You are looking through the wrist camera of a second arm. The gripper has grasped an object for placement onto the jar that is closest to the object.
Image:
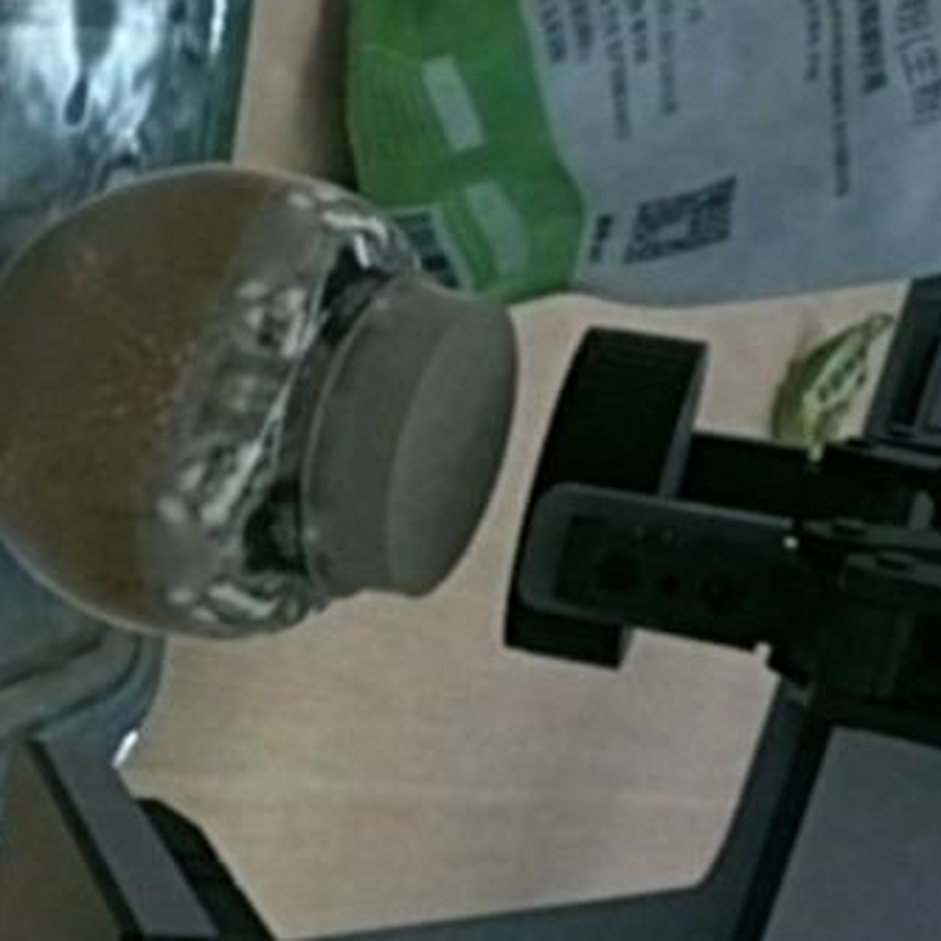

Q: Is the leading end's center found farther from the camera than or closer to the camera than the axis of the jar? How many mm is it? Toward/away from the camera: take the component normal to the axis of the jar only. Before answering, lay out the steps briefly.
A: Leading end at (549, 489), jar at (455, 451)
Gap along the axis ≈ 7.2 mm
Pushed straight on, it lands at (510, 481)
Its miss has a component of 61.3 px farther from the camera
Scale that way ≈ 1.8 px/mm
Offset = 61.3 / 1.8 = 34.1 mm
Final answer: 34.1 mm farther
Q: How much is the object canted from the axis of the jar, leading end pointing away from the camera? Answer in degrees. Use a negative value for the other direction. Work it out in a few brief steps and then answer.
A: Leading end at (549, 489)
10 mm back along its center line: (606, 499)
If it were straight, that would be at (604, 500)
The difference has a component of 2.7 px farther from the camera
At about 1.51 px/mm, that's 2.7 / 1.51 = 1.8 mm
Its back end leans asin(1.8 / 10) = 10° that way, so its leading end points closer to the camera
Final answer: -10
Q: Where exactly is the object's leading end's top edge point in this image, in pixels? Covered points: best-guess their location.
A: (592, 325)
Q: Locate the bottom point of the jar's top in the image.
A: (414, 600)
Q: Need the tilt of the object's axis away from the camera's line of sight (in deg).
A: 84
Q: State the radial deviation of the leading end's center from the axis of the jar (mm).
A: 34.4
